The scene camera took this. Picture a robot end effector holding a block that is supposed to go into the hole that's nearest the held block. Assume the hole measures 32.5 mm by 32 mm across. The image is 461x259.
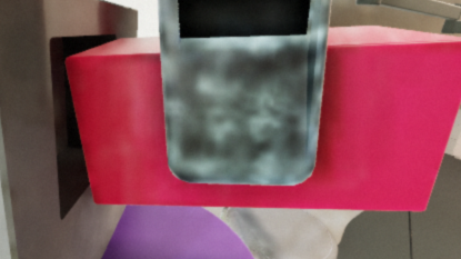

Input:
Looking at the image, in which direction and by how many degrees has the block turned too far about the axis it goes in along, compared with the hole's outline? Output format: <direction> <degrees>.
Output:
counterclockwise 4.4
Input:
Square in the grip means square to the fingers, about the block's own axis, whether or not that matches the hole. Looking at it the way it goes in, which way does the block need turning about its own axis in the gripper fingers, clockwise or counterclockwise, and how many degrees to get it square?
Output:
6.3° clockwise
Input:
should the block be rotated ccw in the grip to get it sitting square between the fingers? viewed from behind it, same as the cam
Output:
no
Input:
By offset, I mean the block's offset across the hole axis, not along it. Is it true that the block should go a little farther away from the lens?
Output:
No
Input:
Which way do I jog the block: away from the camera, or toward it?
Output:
toward
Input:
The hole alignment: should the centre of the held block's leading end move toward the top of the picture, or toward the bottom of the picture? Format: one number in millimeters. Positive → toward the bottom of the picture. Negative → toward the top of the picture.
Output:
0.5
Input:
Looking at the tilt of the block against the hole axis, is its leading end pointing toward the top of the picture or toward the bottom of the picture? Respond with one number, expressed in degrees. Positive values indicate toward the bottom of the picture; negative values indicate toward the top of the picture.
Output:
6.6
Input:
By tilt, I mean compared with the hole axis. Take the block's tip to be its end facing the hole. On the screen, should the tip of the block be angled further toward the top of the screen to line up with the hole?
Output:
Yes
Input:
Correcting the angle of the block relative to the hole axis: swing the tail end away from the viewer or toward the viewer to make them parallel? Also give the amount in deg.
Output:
Away, 3.6 degrees
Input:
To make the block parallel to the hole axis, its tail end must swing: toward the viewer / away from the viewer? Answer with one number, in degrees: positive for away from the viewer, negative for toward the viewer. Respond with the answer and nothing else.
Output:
3.6
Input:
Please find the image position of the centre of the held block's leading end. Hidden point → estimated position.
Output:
[107, 111]
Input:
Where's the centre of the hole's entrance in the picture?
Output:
[92, 112]
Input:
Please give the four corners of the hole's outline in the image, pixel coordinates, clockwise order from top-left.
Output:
[48, 36], [116, 34], [115, 151], [60, 222]
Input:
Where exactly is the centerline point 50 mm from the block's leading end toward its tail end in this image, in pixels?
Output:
[347, 108]
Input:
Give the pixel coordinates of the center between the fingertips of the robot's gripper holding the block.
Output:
[231, 143]
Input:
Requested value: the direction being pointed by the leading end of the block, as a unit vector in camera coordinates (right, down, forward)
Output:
[-0.99, 0.01, 0.13]
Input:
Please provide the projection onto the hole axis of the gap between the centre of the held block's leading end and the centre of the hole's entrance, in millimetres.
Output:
2.5 mm
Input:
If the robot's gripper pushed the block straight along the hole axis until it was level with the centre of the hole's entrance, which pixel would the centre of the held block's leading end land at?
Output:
[96, 110]
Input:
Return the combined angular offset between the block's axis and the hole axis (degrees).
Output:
7.5 degrees
